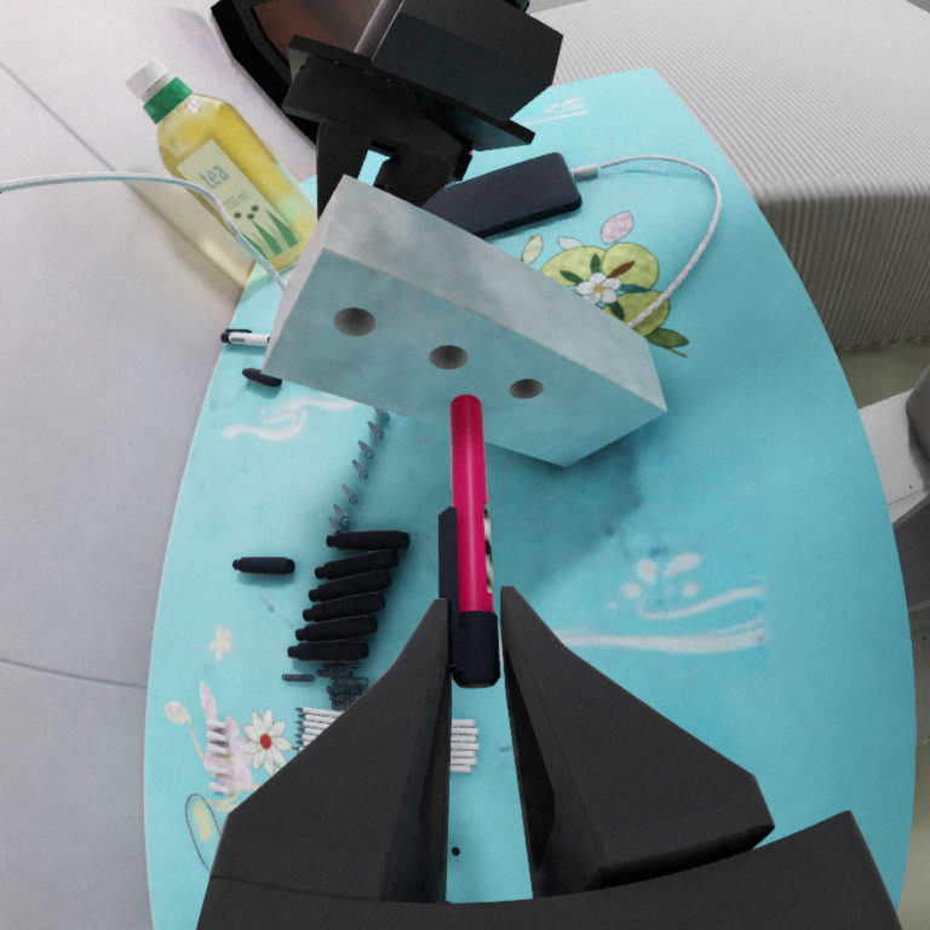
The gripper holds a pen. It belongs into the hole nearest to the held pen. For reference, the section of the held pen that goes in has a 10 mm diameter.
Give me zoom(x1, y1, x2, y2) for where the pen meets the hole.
zoom(330, 280, 580, 530)
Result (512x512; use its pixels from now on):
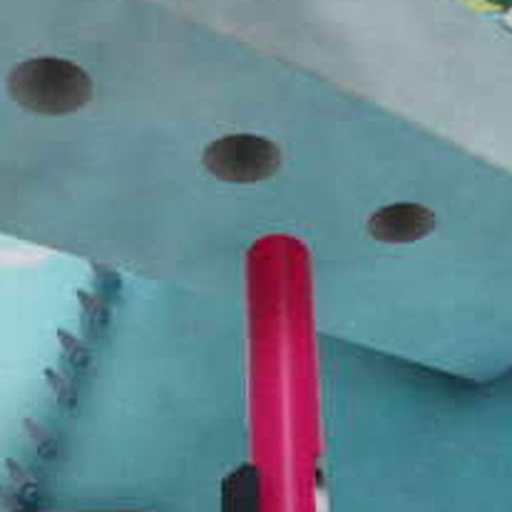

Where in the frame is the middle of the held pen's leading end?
(277, 254)

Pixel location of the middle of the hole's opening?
(242, 159)

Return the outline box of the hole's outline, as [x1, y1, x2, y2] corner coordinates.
[202, 133, 281, 183]

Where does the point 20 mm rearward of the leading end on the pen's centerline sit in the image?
(281, 361)

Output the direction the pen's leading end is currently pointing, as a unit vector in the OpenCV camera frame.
[-0.03, -0.83, 0.56]

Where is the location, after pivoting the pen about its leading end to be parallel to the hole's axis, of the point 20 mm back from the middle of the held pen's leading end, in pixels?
(282, 371)

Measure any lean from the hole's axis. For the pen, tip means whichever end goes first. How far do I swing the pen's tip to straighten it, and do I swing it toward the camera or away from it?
8°, toward the camera

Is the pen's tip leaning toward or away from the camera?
It's leaning away from the camera.

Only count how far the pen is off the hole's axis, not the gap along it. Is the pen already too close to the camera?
No

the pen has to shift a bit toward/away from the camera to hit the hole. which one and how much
toward, 2 mm

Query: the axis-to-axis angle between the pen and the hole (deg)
8
